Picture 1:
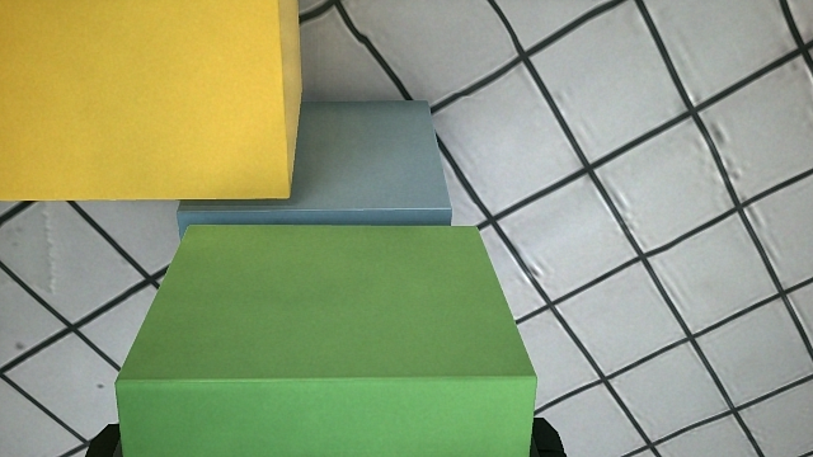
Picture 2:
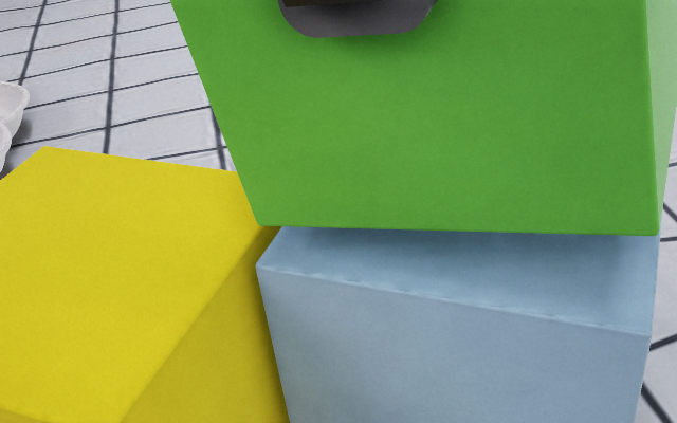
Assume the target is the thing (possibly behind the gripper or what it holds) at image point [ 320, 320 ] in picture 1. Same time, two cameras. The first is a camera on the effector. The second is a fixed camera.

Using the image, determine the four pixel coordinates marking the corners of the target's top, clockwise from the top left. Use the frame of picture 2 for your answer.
(374, 91), (671, 117), (653, 337), (251, 264)

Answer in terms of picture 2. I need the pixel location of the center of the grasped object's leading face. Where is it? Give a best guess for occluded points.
(484, 127)

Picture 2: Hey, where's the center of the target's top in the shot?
(479, 184)

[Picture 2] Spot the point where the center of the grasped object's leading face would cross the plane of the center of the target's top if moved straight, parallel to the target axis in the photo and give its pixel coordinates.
(484, 174)

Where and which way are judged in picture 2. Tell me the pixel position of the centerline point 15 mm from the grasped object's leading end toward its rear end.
(472, 58)

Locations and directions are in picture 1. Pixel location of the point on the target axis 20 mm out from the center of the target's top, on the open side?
(318, 369)

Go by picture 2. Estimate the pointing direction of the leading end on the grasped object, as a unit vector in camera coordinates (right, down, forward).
[0.26, 0.82, 0.51]

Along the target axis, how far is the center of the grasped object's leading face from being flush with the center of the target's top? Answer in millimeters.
11.4 mm

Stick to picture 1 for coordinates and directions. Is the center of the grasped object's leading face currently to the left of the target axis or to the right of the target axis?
right

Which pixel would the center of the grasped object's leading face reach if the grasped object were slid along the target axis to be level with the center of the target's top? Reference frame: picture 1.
(334, 320)

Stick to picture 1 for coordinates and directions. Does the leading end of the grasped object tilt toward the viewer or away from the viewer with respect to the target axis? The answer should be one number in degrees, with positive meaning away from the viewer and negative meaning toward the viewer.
10

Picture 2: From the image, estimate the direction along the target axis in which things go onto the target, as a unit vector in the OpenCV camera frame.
[0.10, 0.81, 0.58]

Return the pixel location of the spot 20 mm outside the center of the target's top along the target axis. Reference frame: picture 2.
(480, 97)

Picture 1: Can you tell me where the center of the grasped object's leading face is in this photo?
(334, 347)

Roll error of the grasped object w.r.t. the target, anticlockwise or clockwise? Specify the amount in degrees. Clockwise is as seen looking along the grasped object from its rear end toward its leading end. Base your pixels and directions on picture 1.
1 degree clockwise

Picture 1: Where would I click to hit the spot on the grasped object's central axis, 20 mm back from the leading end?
(333, 389)
